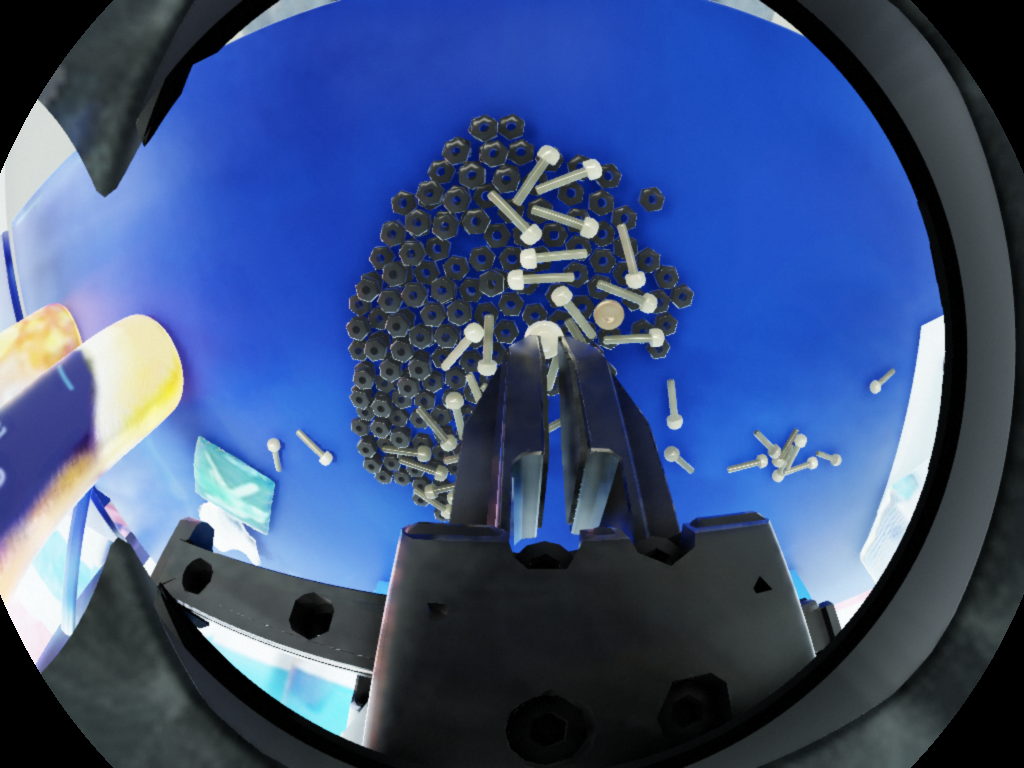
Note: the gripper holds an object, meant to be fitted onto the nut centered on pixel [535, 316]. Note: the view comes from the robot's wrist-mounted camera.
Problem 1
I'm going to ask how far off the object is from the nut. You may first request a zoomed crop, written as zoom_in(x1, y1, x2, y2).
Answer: zoom_in(510, 280, 610, 380)
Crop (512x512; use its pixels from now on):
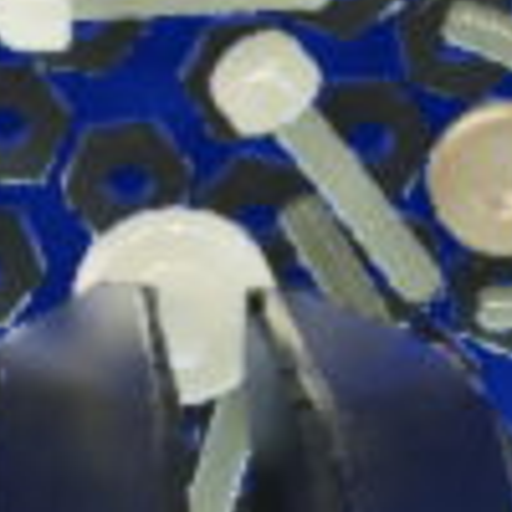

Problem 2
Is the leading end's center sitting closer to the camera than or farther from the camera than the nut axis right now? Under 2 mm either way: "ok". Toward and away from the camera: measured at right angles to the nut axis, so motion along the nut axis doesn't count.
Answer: Farther

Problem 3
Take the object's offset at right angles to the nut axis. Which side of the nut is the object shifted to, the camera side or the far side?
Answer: The far side, 3.2 mm.

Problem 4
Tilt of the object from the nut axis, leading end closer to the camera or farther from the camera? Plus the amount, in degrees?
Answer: Closer, 3 degrees
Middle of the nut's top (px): (128, 188)
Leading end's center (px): (173, 302)
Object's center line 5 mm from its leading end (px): (179, 337)
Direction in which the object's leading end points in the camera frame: [0.01, -0.50, 0.87]
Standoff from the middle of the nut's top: 0.0127 m
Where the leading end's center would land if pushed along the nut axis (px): (164, 233)
